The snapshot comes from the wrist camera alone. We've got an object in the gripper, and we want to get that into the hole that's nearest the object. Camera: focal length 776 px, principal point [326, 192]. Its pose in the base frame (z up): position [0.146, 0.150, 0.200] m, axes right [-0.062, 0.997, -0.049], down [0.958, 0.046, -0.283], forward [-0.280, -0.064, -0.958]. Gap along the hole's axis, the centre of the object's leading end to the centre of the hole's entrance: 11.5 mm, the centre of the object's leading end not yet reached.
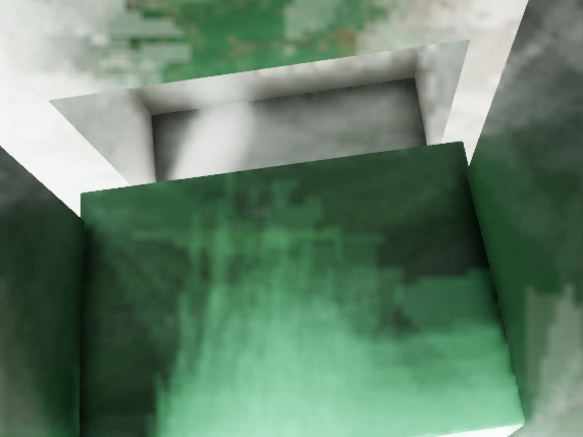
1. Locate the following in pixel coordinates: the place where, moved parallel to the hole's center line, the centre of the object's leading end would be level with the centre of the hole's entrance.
[279, 144]

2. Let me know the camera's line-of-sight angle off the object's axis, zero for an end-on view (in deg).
69

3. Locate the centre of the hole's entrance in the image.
[280, 145]

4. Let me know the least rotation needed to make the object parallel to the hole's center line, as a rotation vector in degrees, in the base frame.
[-1, 7, 0]

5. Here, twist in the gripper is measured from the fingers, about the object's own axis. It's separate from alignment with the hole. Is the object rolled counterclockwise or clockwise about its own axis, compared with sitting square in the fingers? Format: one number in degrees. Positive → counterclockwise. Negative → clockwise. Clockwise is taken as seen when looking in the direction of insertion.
0

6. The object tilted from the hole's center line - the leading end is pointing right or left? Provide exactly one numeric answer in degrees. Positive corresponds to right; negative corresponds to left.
+1

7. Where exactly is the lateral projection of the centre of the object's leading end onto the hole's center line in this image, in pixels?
[292, 235]

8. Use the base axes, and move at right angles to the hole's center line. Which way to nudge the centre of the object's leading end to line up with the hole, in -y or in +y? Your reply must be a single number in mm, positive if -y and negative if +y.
-0.2

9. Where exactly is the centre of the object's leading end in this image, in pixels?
[290, 235]

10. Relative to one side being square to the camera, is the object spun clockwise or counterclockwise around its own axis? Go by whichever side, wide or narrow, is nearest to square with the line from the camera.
Counterclockwise

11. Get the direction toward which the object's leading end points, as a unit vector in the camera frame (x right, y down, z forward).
[-0.12, -0.91, 0.40]

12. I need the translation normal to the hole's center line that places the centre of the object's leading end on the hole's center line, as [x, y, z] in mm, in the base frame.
[0.0, 0.2, -0.3]

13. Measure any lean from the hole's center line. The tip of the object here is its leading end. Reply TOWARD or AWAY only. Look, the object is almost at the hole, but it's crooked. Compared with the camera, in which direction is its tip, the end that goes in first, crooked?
AWAY

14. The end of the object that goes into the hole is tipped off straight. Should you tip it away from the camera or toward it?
toward

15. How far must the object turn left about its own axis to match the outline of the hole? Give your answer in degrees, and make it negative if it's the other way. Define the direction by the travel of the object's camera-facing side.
0
